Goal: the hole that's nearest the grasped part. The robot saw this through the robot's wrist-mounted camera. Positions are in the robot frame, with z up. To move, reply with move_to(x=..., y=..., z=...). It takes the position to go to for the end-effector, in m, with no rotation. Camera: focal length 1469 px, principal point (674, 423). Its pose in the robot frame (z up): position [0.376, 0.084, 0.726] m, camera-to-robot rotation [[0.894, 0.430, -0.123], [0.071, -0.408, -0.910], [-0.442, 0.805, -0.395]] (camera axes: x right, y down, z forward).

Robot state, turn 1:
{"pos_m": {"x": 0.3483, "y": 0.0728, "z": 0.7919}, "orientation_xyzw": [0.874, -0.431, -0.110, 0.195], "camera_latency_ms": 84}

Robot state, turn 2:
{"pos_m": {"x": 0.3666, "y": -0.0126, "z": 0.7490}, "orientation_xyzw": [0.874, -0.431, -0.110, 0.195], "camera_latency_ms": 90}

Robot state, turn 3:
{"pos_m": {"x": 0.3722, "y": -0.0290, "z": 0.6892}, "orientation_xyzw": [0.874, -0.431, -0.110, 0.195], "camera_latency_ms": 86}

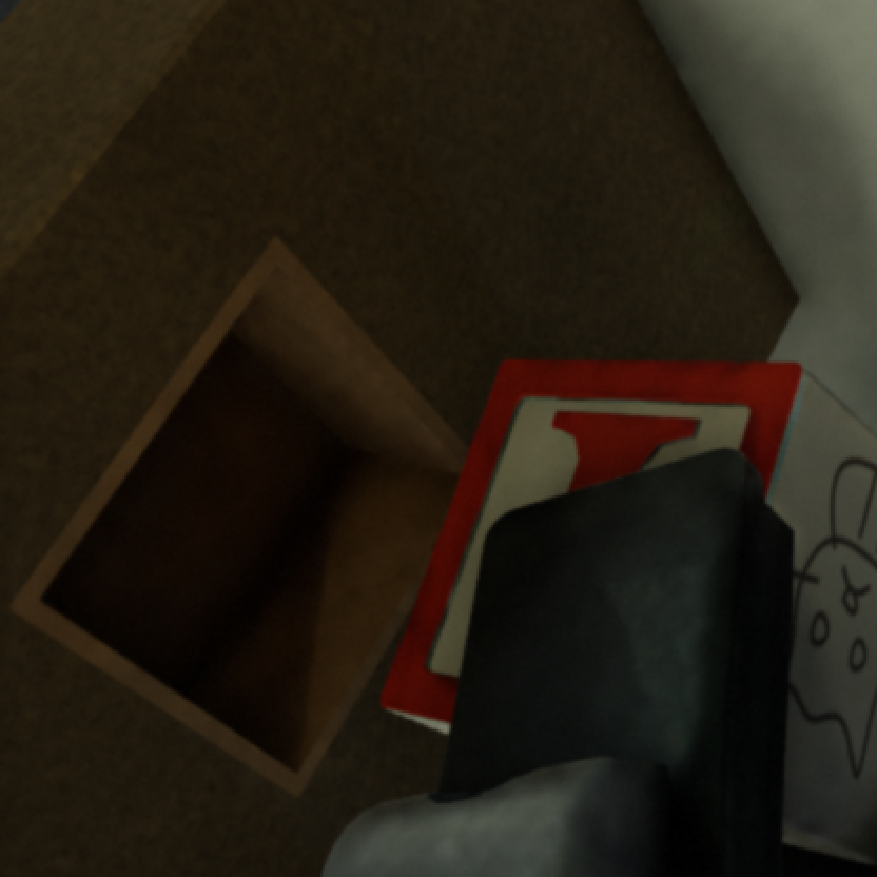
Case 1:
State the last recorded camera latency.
86 ms

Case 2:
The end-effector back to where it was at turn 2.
move_to(x=0.3666, y=-0.0126, z=0.7490)
